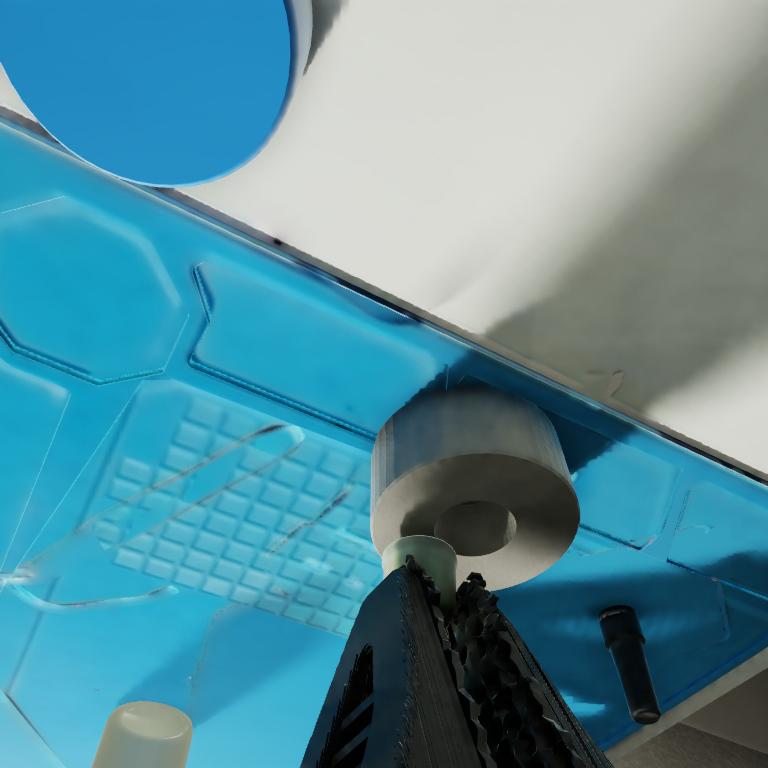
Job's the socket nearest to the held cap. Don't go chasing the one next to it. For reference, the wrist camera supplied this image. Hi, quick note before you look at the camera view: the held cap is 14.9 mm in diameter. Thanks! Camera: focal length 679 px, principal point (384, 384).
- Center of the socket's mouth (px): (475, 529)
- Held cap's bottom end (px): (419, 558)
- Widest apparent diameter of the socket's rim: 82 px
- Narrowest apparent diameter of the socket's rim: 55 px
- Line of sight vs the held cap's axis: 54 deg
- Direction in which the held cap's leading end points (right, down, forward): [0.03, -0.64, 0.77]
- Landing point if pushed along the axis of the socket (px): (418, 540)

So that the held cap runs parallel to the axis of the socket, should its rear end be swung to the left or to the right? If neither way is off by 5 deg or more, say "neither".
neither

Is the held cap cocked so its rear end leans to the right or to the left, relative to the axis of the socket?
Left

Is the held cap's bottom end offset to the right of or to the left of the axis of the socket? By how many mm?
Left, 11.5 mm

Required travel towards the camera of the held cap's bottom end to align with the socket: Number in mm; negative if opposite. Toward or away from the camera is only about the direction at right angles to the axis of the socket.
1.8

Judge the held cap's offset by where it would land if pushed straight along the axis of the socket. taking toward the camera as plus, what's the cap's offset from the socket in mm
-1.8 mm

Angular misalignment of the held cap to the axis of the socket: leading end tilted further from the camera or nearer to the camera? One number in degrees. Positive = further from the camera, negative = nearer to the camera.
-3
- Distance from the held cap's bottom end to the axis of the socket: 11.7 mm
